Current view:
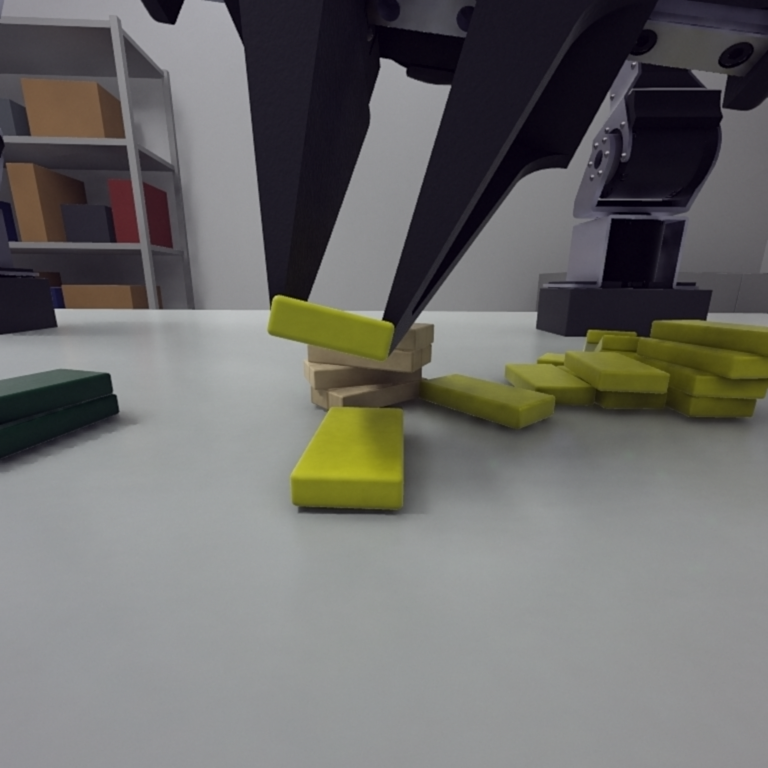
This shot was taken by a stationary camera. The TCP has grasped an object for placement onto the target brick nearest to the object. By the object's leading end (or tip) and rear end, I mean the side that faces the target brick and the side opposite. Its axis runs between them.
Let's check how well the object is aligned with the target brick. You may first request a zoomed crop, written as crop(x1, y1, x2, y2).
crop(140, 150, 470, 480)
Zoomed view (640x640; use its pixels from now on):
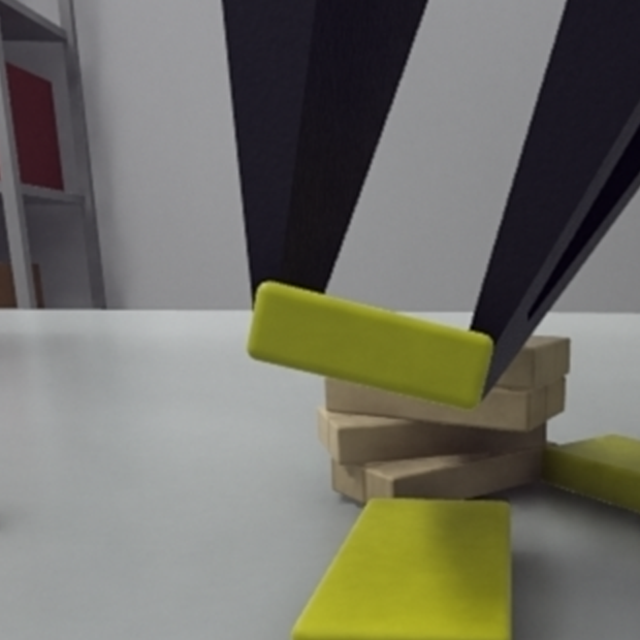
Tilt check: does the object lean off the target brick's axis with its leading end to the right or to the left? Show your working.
Leading end at [377, 375]
10 mm back along its center line: [396, 290]
If it were straight, that would be at [375, 287]
The difference has a component of 21.0 px to the right
At about 8.86 px/mm, that's 21.0 / 8.86 = 2.4 mm
Its rear end leans asin(2.4 / 10) = 14° that way, so its leading end points to the left
So: left
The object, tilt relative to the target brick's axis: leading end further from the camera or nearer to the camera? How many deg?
5° nearer
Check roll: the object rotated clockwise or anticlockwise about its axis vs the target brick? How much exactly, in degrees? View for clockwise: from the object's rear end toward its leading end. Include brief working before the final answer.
Across its leading end, its midline runs from [286, 354] to [466, 397]
Matched to the target brick, that would run from [288, 354] to [466, 397]
So it's rolled about 7° anticlockwise
So: 7° anticlockwise
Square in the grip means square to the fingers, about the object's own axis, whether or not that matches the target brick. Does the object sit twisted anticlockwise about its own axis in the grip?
yes
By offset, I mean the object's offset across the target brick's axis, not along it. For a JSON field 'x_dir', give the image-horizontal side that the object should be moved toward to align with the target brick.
right
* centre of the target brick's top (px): [420, 550]
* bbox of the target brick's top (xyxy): [278, 496, 513, 635]
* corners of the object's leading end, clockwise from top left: [241, 358], [313, 351], [458, 386], [478, 414]
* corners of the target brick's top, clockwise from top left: [367, 496], [513, 500], [505, 635], [278, 626]
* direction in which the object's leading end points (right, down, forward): [-0.24, 0.96, 0.13]
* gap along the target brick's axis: 21.2 mm
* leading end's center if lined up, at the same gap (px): [419, 377]
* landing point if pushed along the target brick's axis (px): [381, 547]
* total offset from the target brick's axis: 5.0 mm
